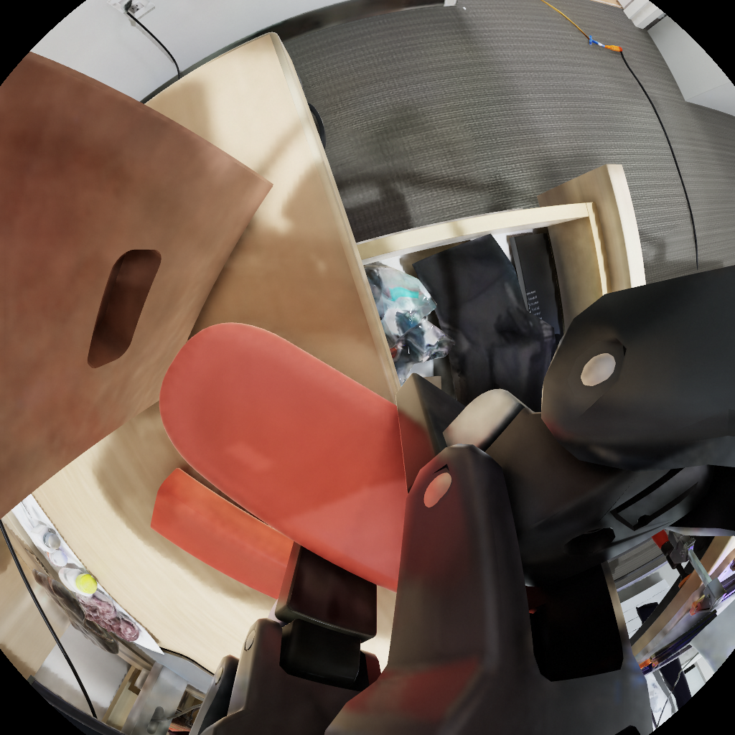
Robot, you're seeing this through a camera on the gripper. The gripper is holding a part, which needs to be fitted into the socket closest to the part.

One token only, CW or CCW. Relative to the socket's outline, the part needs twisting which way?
CCW

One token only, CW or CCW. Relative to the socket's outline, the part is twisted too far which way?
CW

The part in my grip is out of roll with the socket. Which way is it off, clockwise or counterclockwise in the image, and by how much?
Clockwise, by 26°.

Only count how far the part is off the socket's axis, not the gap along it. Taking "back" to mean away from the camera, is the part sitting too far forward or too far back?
too far forward

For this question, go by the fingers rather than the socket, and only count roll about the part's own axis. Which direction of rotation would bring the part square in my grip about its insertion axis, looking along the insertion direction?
Counterclockwise
